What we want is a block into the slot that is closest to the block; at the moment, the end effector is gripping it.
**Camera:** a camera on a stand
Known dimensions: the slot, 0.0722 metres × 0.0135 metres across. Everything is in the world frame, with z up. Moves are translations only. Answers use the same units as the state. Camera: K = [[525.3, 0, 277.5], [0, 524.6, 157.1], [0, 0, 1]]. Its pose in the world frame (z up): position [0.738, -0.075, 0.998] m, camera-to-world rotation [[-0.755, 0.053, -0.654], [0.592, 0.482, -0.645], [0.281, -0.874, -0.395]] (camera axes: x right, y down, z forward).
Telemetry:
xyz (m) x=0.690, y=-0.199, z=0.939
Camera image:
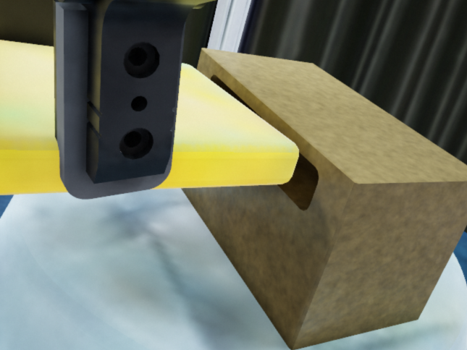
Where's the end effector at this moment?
x=0.690, y=-0.199, z=0.939

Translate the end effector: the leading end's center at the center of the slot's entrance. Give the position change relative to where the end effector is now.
x=-0.004, y=0.004, z=-0.004
